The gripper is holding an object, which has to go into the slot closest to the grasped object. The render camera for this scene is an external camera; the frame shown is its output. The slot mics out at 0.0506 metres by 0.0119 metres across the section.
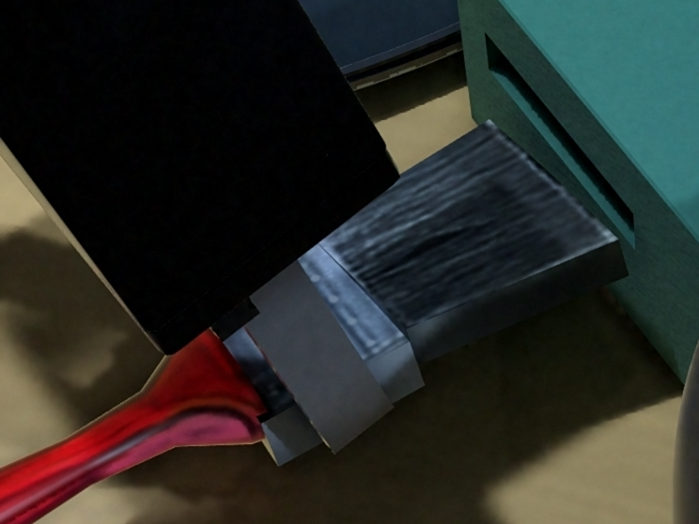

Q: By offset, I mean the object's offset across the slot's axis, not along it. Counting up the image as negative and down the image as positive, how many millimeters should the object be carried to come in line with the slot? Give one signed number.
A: -9.0 mm

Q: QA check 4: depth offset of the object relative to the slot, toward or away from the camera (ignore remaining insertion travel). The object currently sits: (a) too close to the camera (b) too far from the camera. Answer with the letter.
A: b

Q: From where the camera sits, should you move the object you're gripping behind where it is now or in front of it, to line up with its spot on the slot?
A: In front

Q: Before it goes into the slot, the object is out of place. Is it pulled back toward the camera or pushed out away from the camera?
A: Pushed out
